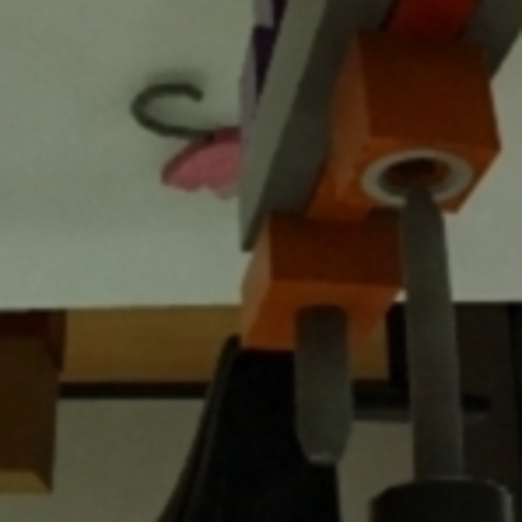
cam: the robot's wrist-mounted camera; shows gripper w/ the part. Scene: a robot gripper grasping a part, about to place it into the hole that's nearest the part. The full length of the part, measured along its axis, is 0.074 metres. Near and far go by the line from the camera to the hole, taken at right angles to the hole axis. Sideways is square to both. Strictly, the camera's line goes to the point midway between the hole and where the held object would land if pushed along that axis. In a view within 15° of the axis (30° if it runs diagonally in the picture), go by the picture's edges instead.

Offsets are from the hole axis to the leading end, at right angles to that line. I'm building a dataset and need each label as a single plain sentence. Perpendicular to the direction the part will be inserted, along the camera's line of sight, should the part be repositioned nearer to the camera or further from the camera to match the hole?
It should be repositioned further from the camera.

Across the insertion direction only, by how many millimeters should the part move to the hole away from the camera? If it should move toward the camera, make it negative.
+2.1 mm
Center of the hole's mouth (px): (417, 178)
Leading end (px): (417, 184)
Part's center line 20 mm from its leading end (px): (430, 329)
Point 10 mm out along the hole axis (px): (424, 246)
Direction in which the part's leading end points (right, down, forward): [0.05, -0.96, 0.29]
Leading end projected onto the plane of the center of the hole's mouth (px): (416, 170)
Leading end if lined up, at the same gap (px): (418, 192)
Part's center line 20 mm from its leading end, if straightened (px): (431, 328)
